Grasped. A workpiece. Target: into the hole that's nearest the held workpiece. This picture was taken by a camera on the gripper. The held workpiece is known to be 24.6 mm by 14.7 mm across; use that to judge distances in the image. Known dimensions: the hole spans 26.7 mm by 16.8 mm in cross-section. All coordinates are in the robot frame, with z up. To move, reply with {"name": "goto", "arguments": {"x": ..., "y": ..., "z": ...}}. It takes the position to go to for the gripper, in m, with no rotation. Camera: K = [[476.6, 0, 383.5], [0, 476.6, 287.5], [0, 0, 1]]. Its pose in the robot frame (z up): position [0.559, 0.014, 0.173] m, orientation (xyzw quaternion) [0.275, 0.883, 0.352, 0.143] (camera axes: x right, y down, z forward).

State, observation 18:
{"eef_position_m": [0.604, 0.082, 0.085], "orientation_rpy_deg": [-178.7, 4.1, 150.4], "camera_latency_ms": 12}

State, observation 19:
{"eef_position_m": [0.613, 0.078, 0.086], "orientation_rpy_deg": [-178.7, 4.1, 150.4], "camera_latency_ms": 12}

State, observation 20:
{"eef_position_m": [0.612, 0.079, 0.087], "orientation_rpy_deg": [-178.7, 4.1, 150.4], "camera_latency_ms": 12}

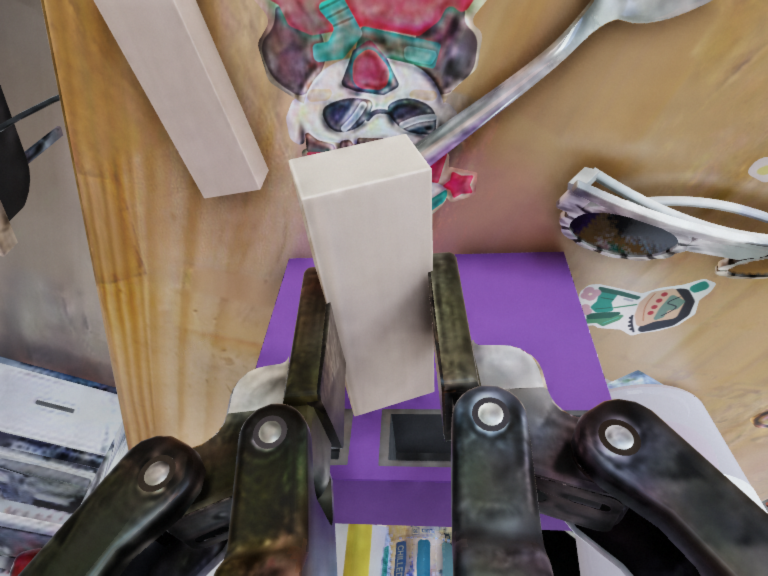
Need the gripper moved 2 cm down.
{"name": "goto", "arguments": {"x": 0.612, "y": 0.079, "z": 0.067}}

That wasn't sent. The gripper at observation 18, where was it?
[0.604, 0.082, 0.085]

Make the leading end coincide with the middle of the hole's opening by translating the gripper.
{"name": "goto", "arguments": {"x": 0.615, "y": 0.108, "z": 0.090}}
